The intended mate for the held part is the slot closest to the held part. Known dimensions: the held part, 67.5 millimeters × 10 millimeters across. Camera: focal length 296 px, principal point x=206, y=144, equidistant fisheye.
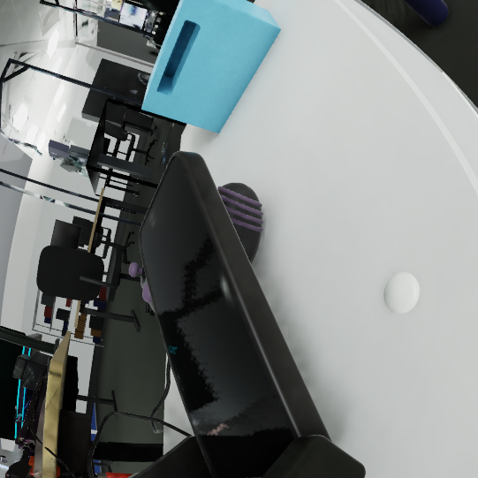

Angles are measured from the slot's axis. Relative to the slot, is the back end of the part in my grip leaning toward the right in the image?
Yes

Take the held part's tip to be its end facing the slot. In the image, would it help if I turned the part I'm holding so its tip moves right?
Yes

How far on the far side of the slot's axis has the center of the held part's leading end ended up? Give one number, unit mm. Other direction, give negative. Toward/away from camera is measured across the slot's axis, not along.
-0.4

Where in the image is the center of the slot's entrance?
x=177, y=60

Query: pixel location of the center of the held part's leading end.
x=162, y=196

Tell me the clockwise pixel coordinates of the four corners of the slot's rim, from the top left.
x=185, y=19, x=201, y=25, x=170, y=96, x=156, y=91

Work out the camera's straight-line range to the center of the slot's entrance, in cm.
24.4 cm

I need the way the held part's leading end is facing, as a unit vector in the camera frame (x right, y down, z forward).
[-0.31, -0.66, 0.68]

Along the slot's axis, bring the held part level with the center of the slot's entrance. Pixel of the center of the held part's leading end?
x=177, y=59

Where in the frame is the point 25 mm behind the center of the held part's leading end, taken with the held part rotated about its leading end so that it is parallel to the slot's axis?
x=158, y=244

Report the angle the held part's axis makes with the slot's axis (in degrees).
17
